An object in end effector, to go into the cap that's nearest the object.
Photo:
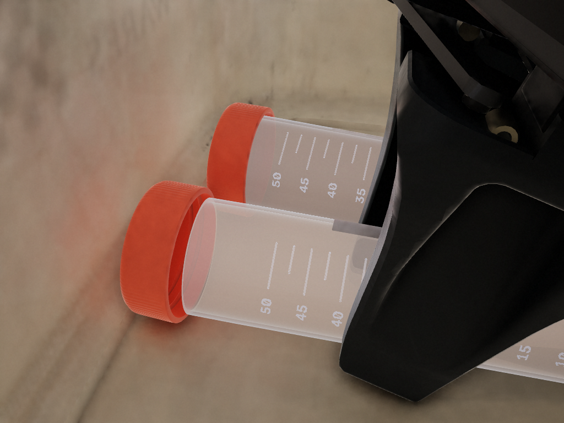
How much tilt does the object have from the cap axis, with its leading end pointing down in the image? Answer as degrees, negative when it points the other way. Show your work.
Leading end at (200, 255)
30 mm back along its center line: (317, 276)
If it were straight, that would be at (316, 281)
The difference has a component of 4.4 px up in the image
At about 4.09 px/mm, that's 4.4 / 4.09 = 1.1 mm
Its rear end leans asin(1.1 / 30) = 2° that way, so its leading end points down in the image
=> 2
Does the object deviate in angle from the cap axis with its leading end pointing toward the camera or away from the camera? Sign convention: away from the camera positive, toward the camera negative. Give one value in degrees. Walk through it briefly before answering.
If it were straight, the object would be seen about 73° from end-on
It's seen about 77° from end-on
Its rear end leans 77 - 73 = 4° away from the camera, so its leading end points toward the camera
=> -4
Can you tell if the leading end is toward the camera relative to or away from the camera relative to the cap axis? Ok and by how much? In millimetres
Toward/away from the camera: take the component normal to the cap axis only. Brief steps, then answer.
Leading end at (200, 255), cap at (193, 255)
Gap along the axis ≈ 1.8 mm
Pushed straight in, it lands at (194, 254)
Its miss has a component of 0.0 px away from the camera
Scale that way ≈ 1.19 px/mm
Offset = 0.0 / 1.19 = 0.0 mm
=> 0.0 mm
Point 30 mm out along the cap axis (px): (309, 280)
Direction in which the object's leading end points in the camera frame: [-0.98, -0.17, 0.12]
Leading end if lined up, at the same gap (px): (200, 256)
